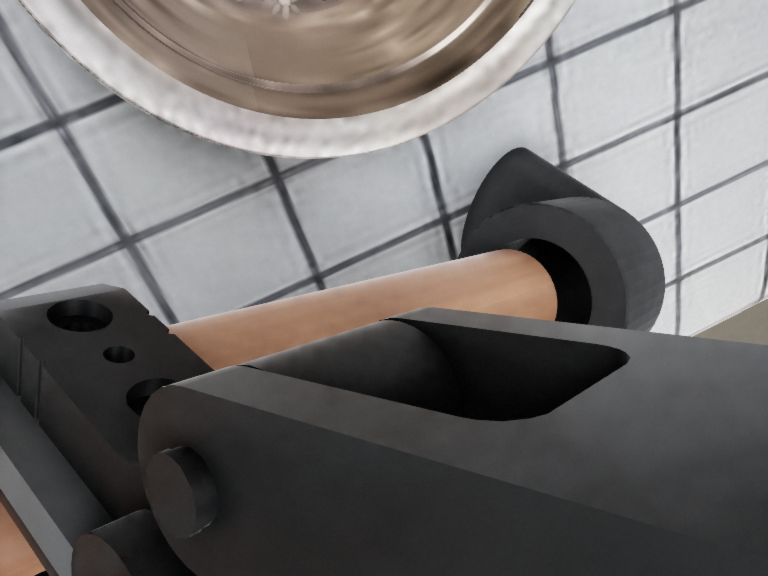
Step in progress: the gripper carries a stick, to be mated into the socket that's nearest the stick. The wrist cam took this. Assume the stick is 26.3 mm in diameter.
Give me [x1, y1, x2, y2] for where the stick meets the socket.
[350, 200, 620, 470]
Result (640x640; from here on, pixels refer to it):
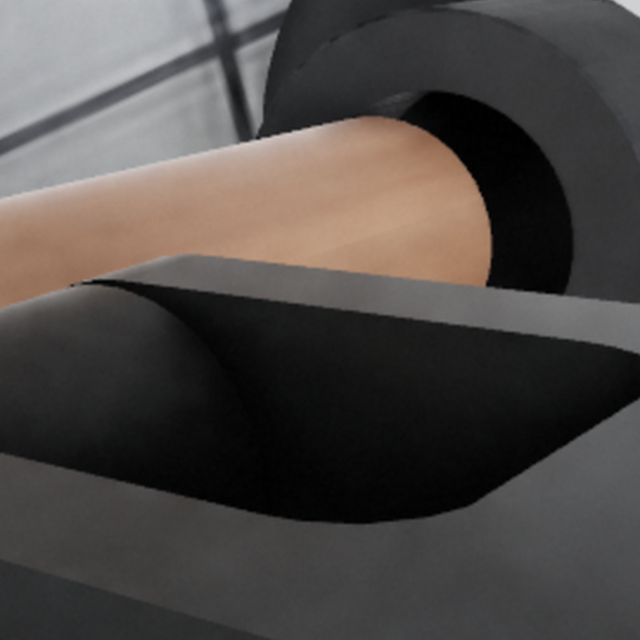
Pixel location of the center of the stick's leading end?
(388, 233)
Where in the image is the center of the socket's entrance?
(433, 233)
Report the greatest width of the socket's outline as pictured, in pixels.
287
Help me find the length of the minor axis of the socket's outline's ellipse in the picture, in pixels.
258
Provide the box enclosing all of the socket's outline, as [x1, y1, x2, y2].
[307, 90, 573, 373]
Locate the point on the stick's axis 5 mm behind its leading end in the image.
(364, 241)
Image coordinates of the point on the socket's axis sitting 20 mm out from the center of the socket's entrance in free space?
(345, 268)
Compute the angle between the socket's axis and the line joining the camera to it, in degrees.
27
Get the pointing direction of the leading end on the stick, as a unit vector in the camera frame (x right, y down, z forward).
[0.65, -0.16, 0.74]
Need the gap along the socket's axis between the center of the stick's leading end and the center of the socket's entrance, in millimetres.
1.3
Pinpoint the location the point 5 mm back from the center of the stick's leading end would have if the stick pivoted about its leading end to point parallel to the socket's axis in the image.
(366, 241)
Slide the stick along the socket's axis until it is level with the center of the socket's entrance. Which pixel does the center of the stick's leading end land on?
(393, 231)
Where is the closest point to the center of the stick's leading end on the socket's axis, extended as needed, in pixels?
(427, 235)
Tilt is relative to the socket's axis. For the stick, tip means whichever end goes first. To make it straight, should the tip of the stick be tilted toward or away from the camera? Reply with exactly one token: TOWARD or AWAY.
AWAY
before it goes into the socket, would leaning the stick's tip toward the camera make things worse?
yes
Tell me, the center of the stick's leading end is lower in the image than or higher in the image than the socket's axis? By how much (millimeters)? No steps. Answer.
1.8 mm higher
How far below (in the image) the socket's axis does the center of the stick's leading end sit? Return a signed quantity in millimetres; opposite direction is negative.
-1.8
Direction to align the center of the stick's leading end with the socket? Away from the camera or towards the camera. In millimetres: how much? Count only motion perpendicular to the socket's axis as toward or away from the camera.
4.4 mm towards
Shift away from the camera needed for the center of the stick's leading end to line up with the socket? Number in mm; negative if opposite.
-4.4
